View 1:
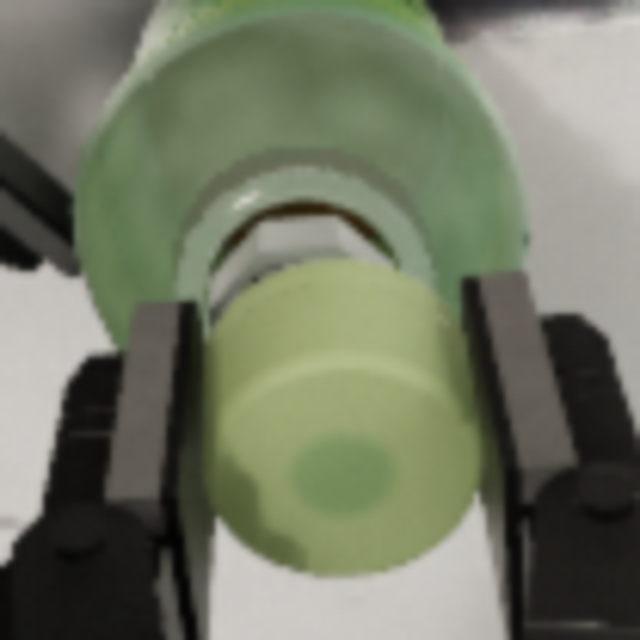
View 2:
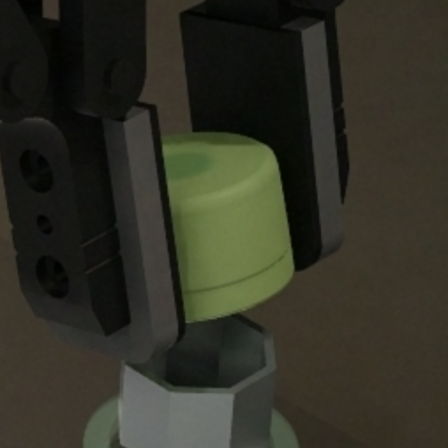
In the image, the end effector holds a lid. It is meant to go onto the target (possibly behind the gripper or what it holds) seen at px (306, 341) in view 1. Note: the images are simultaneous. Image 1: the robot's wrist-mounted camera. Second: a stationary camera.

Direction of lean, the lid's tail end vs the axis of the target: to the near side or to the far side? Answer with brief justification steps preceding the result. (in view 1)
Leading end at (335, 373)
10 mm back along its center line: (339, 428)
If it were straight, that would be at (339, 404)
The difference has a component of 24.9 px to the far side
At about 9.09 px/mm, that's 24.9 / 9.09 = 2.7 mm
Its tail end leans asin(2.7 / 10) = 16° that way, so its leading end points to the near side
Answer: far side

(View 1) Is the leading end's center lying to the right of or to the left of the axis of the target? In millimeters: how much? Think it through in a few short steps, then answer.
Leading end at (335, 373), target at (306, 341)
Gap along the axis ≈ 13.8 mm
Pushed straight on, it lands at (331, 334)
Its miss has a component of 25.6 px right
Scale that way ≈ 8.62 px/mm
Offset = 25.6 / 8.62 = 3.0 mm
Answer: 3.0 mm right
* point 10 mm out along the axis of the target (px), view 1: (308, 368)
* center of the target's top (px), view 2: (199, 348)
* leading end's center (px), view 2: (194, 280)
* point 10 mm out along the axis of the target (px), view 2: (203, 293)
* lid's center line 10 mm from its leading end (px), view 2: (184, 217)
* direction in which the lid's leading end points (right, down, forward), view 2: [0.17, 0.91, 0.38]
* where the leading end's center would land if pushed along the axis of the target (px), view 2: (188, 357)

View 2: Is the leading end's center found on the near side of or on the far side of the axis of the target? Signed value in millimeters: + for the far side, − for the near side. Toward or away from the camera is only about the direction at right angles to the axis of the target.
-2.6

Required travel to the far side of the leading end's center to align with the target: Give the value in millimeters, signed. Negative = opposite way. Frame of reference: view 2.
2.6
